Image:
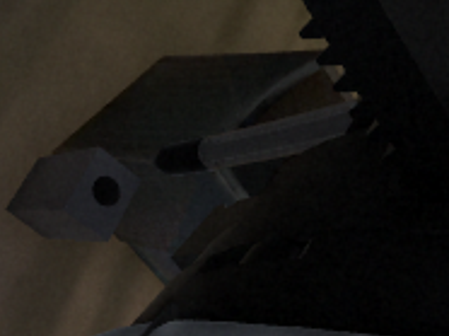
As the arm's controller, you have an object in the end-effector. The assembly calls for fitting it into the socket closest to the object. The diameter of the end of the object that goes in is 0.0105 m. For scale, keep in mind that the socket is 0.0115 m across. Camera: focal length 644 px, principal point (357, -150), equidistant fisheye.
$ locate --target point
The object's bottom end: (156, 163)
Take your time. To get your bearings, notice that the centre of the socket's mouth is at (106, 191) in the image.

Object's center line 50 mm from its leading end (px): (253, 144)
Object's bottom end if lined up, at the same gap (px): (155, 186)

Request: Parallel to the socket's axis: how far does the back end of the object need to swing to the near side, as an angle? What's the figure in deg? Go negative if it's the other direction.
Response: -1

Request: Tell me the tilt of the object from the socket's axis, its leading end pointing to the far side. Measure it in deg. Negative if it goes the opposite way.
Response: 1
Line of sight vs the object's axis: 32 deg

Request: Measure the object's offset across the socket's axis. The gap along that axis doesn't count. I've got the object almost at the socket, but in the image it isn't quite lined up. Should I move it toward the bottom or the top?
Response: bottom

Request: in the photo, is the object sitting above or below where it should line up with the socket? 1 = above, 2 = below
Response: 1
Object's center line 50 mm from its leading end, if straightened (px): (255, 145)
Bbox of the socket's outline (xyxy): [92, 175, 120, 206]
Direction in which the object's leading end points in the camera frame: [-0.74, 0.44, 0.51]

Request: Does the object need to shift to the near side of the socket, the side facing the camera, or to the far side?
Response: near

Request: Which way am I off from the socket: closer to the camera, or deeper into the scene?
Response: Deeper into the scene.
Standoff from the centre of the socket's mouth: 0.034 m
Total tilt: 1 deg
